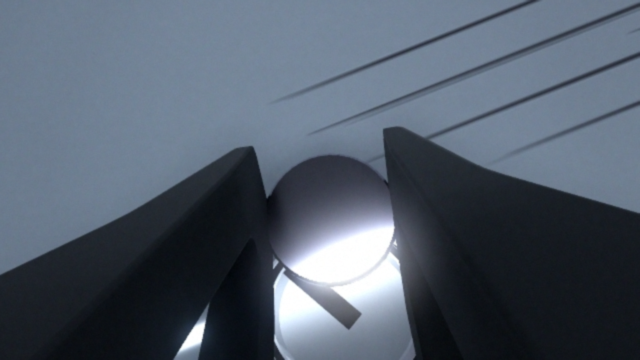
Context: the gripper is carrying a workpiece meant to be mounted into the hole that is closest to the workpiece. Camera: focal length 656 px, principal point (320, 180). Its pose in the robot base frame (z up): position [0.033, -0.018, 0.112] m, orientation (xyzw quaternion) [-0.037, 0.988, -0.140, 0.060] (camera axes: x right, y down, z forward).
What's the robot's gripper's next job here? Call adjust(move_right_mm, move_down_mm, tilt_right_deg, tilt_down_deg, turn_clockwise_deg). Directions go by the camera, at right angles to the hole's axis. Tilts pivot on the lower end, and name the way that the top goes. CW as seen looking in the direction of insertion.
adjust(1.1, 12.7, 0, 0, 0)
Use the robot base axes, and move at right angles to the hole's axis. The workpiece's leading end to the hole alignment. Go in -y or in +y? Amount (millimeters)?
+y, 12.6 mm
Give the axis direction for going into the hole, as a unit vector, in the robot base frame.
[0.00, 0.00, -1.00]
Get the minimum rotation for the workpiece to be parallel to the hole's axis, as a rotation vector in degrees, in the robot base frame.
[0, 0, 0]
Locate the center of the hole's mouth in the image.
(342, 309)
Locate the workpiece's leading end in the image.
(331, 221)
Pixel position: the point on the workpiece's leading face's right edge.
(398, 220)
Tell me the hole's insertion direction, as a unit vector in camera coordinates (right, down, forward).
[0.11, 0.28, 0.95]
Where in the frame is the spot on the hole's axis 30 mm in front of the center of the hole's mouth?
(322, 284)
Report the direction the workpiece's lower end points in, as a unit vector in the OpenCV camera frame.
[0.11, 0.28, 0.95]
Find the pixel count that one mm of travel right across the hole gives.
6.5
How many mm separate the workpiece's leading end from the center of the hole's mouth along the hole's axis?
Unclear from nearly end-on: about 4 to 15 mm. A look from the side would help.
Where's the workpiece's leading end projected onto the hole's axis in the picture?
(340, 306)
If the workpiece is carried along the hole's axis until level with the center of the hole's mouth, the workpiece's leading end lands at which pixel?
(334, 228)
